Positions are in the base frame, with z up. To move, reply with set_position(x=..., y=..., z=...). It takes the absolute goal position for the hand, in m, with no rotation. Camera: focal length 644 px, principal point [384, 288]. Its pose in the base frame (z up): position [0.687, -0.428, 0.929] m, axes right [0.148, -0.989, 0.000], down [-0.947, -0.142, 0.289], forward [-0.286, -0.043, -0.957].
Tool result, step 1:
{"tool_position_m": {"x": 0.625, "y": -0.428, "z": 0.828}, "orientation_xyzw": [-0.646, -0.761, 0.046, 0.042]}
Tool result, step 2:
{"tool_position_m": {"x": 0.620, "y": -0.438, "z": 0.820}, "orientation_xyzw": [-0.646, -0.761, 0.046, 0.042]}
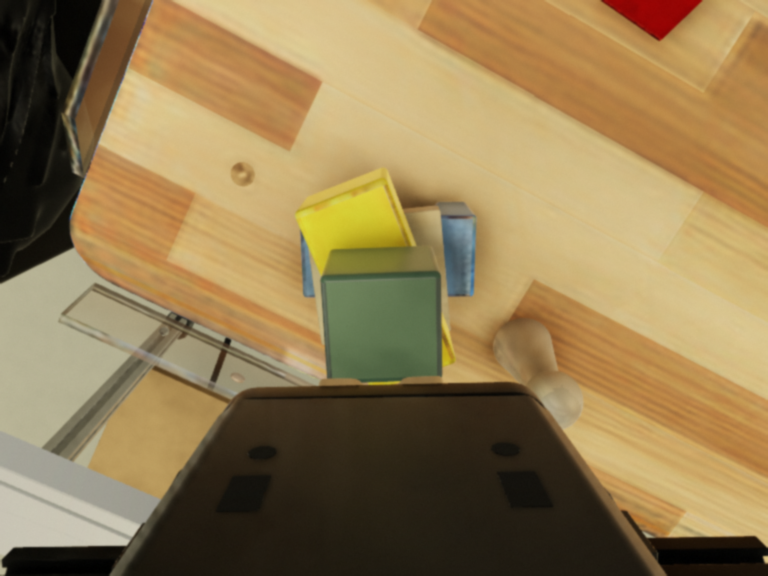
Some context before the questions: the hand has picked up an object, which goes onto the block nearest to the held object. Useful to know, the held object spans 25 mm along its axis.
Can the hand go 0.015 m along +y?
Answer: set_position(x=0.620, y=-0.423, z=0.820)
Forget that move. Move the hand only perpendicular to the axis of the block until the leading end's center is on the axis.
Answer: set_position(x=0.630, y=-0.437, z=0.820)
